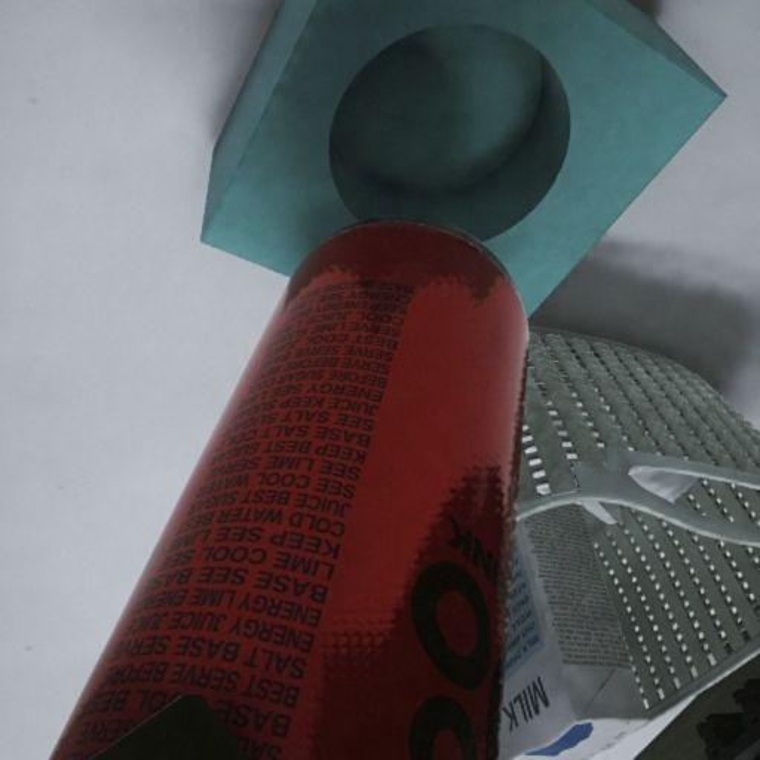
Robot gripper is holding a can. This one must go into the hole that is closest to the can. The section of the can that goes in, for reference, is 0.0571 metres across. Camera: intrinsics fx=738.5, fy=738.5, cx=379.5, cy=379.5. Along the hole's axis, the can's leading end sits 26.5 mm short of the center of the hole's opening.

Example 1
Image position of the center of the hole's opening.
(449, 150)
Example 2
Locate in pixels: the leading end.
(409, 311)
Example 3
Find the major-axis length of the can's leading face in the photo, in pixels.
222 px
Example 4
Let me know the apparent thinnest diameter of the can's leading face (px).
178 px
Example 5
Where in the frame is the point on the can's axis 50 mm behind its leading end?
(366, 466)
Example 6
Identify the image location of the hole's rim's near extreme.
(425, 28)
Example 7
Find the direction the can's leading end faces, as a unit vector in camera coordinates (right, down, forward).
[0.19, -0.66, 0.73]
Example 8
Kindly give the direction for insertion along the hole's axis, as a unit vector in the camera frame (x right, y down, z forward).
[-0.09, -0.70, 0.70]
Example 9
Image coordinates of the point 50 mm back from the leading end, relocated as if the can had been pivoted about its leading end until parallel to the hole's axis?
(440, 477)
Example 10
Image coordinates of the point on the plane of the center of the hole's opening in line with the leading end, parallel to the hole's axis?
(397, 247)
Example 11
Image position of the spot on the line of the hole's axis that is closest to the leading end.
(469, 210)
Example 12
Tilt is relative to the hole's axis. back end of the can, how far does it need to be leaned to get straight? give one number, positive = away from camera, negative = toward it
+7.0°
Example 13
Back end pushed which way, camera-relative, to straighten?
Away from the camera.
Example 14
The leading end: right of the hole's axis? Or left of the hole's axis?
Left
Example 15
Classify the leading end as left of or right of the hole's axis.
Left
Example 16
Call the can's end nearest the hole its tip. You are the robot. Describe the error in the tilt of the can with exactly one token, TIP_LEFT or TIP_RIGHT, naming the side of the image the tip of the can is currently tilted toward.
TIP_RIGHT
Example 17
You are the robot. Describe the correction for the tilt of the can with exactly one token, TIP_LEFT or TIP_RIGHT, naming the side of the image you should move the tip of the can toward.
TIP_LEFT
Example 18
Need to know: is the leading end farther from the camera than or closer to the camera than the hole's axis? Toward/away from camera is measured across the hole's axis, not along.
Farther
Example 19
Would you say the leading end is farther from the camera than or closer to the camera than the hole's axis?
Farther
